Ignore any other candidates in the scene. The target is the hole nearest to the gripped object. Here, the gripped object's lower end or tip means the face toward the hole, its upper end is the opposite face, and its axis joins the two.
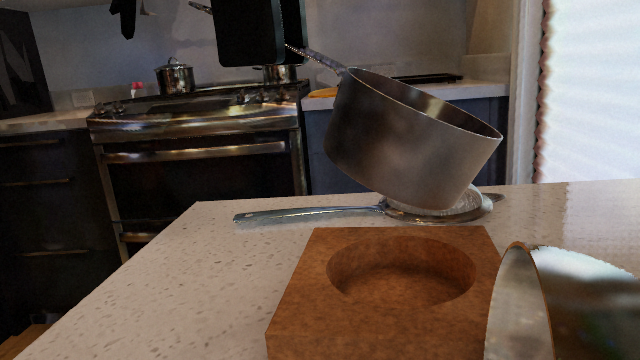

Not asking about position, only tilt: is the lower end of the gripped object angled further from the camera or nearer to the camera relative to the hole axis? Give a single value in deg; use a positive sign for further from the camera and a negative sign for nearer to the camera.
+4

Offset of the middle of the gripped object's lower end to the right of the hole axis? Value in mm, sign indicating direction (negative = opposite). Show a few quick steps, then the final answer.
Lower end at (387, 171), hole at (398, 265)
Gap along the axis ≈ 39.2 mm
Pushed straight in, it lands at (391, 269)
Its miss has a component of 6.5 px to the left
Scale that way ≈ 2.62 px/mm
Offset = 6.5 / 2.62 = 2.5 mm
Answer: -2.5

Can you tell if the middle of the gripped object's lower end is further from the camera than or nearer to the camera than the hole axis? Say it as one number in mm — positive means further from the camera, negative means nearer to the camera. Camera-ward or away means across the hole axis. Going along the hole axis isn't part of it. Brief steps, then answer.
Lower end at (387, 171), hole at (398, 265)
Gap along the axis ≈ 39.2 mm
Pushed straight in, it lands at (391, 269)
Its miss has a component of 3.9 px nearer to the camera
Scale that way ≈ 1.27 px/mm
Offset = 3.9 / 1.27 = 3.1 mm
Answer: -3.1

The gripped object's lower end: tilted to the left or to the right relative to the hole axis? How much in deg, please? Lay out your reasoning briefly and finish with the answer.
Lower end at (387, 171)
20 mm back along its center line: (413, 120)
If it were straight, that would be at (385, 115)
The difference has a component of 27.3 px to the right
At about 2.99 px/mm, that's 27.3 / 2.99 = 9.1 mm
Its upper end leans asin(9.1 / 20) = 27° that way, so its lower end points to the left
Answer: 27 deg left

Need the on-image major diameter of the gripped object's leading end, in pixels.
146

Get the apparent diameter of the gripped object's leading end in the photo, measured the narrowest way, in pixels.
44

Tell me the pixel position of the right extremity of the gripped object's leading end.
(453, 199)

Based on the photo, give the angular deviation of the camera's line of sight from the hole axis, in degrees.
62

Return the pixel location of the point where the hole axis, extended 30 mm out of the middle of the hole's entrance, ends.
(395, 192)

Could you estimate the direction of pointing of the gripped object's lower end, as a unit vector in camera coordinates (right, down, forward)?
[-0.36, 0.85, 0.38]
